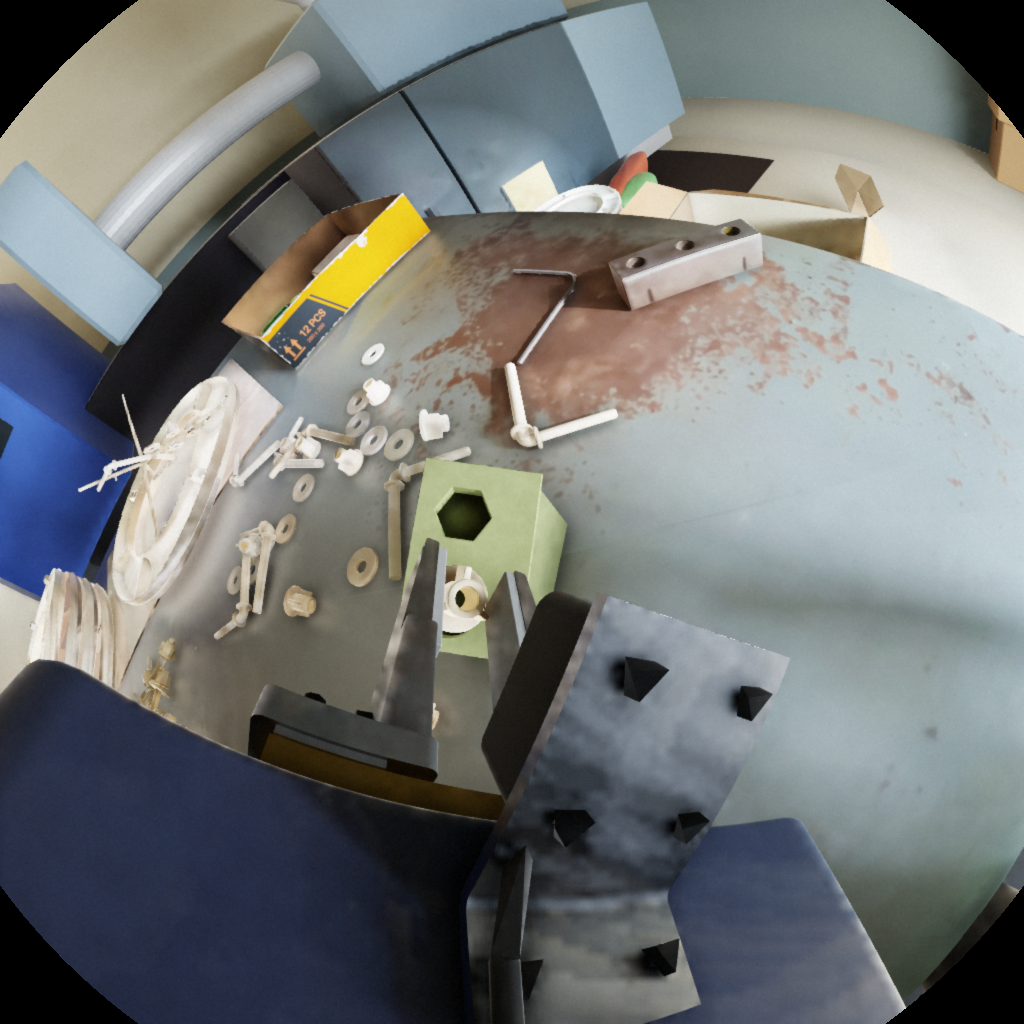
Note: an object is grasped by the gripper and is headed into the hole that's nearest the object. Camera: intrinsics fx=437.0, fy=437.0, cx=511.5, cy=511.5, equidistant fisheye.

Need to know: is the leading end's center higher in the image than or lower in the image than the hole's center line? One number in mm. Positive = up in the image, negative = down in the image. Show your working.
Leading end at (454, 598), hole at (448, 608)
Gap along the axis ≈ 24.0 mm
Pushed straight in, it lands at (459, 597)
Its miss has a component of 10.4 px up in the image
Scale that way ≈ 2.44 px/mm
Offset = 10.4 / 2.44 = 4.3 mm
Answer: 4.3

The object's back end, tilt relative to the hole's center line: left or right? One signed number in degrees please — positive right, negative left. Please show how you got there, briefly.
Leading end at (454, 598)
10 mm back along its center line: (460, 598)
If it were straight, that would be at (451, 599)
The difference has a component of 9.3 px right
At about 3.01 px/mm, that's 9.3 / 3.01 = 3.1 mm
Its back end leans asin(3.1 / 10) = 18° that way, so its leading end points left
Answer: 18

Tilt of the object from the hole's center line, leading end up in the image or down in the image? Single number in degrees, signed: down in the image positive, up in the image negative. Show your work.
Leading end at (454, 598)
10 mm back along its center line: (460, 598)
If it were straight, that would be at (451, 599)
The difference has a component of 0.6 px up in the image
At about 3.01 px/mm, that's 0.6 / 3.01 = 0.2 mm
Its back end leans asin(0.2 / 10) = 1° that way, so its leading end points down in the image
Answer: 1
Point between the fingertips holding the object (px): (466, 580)
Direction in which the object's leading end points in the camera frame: [-0.34, 0.19, 0.92]
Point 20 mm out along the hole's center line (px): (442, 610)
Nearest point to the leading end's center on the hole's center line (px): (440, 610)
